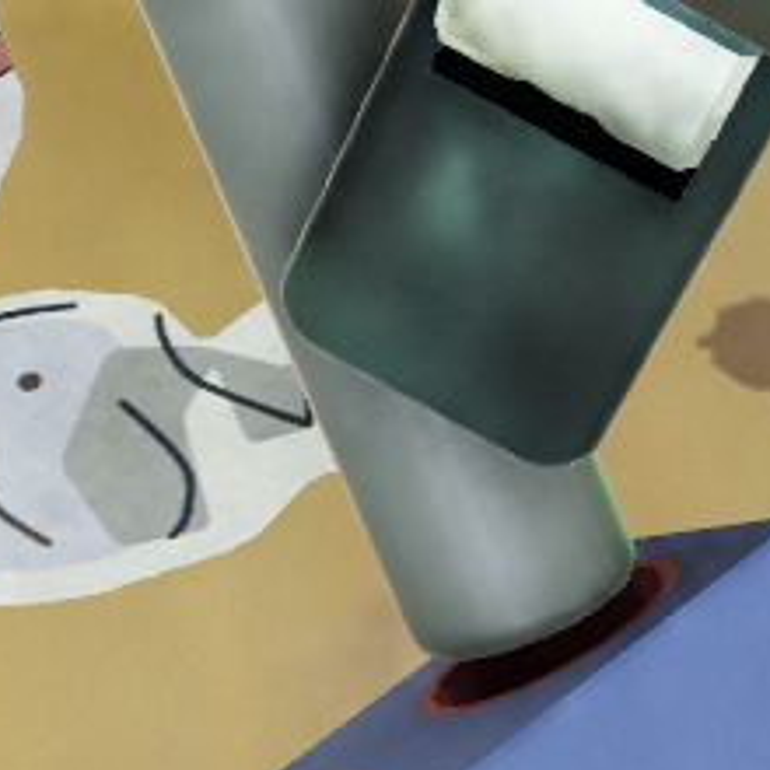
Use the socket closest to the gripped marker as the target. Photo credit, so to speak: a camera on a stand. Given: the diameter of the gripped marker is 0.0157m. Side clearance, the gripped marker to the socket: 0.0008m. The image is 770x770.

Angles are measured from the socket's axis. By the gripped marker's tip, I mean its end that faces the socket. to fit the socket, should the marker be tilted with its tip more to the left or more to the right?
right
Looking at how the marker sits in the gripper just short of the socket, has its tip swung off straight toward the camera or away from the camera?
Its tip has swung 2° away from the camera.
